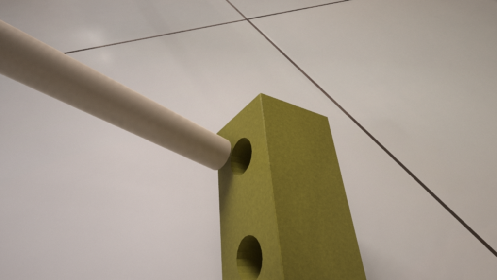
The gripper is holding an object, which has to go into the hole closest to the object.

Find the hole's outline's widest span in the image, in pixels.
39 px

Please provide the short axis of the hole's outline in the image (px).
20 px

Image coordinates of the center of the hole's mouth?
(240, 156)

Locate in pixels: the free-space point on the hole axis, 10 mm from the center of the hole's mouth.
(221, 152)

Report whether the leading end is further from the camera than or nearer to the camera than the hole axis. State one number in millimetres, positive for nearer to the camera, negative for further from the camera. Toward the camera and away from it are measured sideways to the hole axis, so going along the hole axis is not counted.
-11.2

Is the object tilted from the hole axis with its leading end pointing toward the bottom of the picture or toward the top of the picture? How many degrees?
Down, 11.9 degrees

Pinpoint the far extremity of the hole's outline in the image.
(231, 154)

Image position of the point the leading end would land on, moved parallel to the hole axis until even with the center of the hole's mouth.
(228, 156)

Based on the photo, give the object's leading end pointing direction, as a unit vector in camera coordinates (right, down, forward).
[0.73, 0.41, 0.54]

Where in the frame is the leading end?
(220, 154)

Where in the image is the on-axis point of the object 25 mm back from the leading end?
(175, 132)

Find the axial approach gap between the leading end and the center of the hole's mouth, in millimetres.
4.5 mm

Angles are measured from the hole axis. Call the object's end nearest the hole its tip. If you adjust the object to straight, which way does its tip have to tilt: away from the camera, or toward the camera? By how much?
Toward the camera, 2.8 degrees

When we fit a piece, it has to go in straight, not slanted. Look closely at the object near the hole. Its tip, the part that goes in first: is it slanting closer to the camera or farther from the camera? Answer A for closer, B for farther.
B

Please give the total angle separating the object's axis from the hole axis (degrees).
12.3 degrees
